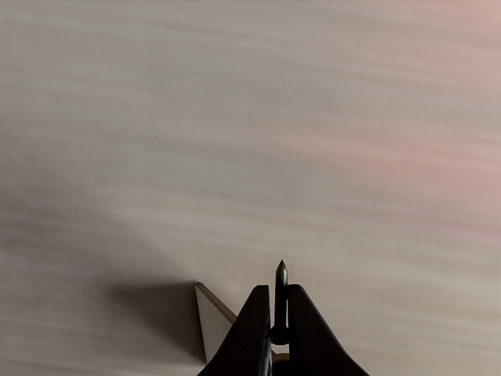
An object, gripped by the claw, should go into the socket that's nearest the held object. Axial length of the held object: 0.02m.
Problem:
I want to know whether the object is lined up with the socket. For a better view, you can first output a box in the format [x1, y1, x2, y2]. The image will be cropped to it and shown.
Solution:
[170, 196, 350, 376]
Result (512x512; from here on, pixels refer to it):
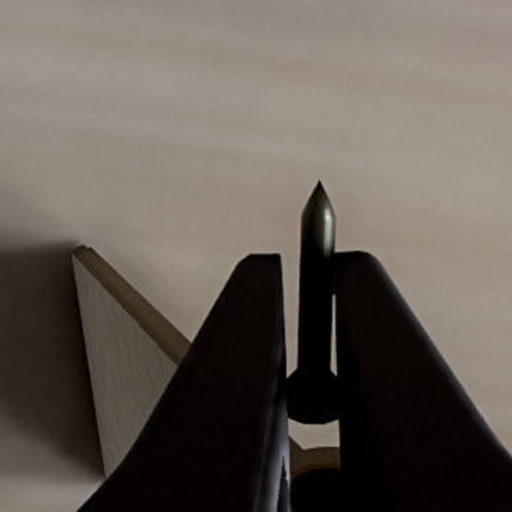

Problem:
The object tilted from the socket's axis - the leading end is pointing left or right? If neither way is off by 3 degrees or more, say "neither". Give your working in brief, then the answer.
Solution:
Leading end at (312, 402)
20 mm back along its center line: (319, 180)
If it were straight, that would be at (290, 179)
The difference has a component of 29.3 px right
At about 12.95 px/mm, that's 29.3 / 12.95 = 2.3 mm
Its tail end leans asin(2.3 / 20) = 7° that way, so its leading end points left
Answer: left

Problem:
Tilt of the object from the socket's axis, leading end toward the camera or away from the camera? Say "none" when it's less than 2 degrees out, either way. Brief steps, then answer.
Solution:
Leading end at (312, 402)
20 mm back along its center line: (319, 180)
If it were straight, that would be at (290, 179)
The difference has a component of 2.4 px toward the camera
At about 5.54 px/mm, that's 2.4 / 5.54 = 0.4 mm
Its tail end leans asin(0.4 / 20) = 1° that way, so its leading end points away from the camera
Answer: none

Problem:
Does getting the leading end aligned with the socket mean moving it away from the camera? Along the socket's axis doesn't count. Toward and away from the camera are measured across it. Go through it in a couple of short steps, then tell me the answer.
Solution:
Leading end at (312, 402), socket at (323, 492)
Gap along the axis ≈ 10.0 mm
Pushed straight in, it lands at (323, 506)
Its miss has a component of 13.7 px toward the camera
Scale that way ≈ 7.75 px/mm
Offset = 13.7 / 7.75 = 1.8 mm
Answer: yes

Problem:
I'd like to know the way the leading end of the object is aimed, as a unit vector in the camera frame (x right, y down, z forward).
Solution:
[-0.01, 0.95, 0.30]

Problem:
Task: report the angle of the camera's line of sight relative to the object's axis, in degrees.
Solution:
55 degrees
